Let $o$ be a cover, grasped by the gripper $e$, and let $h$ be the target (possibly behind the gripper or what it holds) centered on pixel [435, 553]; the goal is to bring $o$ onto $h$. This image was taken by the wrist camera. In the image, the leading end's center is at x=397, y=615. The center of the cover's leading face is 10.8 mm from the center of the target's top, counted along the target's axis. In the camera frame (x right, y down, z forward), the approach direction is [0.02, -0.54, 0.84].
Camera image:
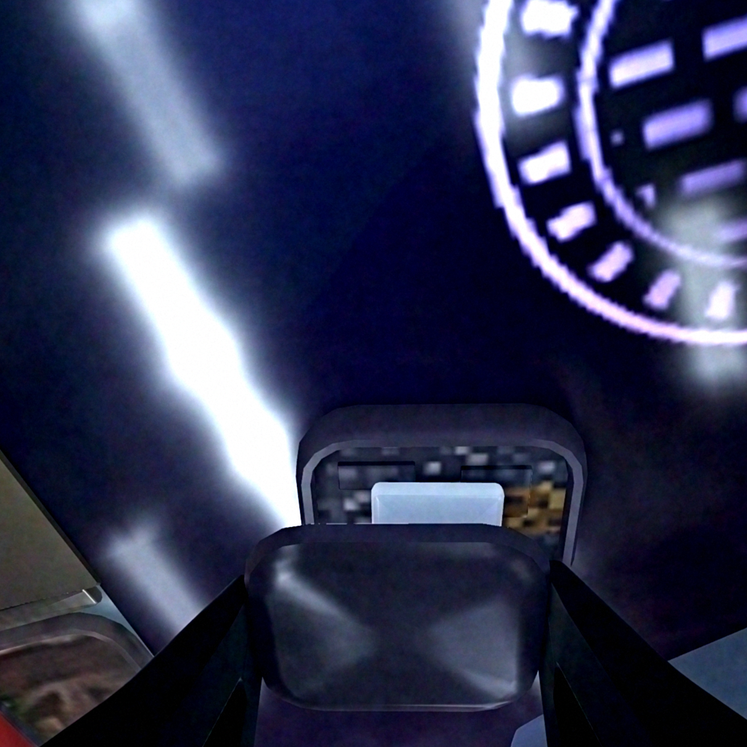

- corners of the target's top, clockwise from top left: x=370, y=493, x=507, y=494, x=495, y=605, x=372, y=604
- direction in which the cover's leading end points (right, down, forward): [0.02, -0.50, 0.87]
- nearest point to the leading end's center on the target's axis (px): x=439, y=607
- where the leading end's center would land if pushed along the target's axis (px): x=397, y=560
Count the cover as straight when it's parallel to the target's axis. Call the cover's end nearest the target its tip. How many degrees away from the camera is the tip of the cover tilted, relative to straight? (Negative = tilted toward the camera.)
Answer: 3°
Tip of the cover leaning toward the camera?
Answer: No
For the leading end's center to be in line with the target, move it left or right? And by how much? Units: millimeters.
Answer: 6.0 mm right
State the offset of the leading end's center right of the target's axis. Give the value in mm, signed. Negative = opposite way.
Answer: -6.0
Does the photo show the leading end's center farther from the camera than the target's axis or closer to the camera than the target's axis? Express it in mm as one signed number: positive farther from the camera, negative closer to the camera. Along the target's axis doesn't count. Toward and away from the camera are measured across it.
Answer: +1.6
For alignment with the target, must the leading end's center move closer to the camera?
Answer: yes
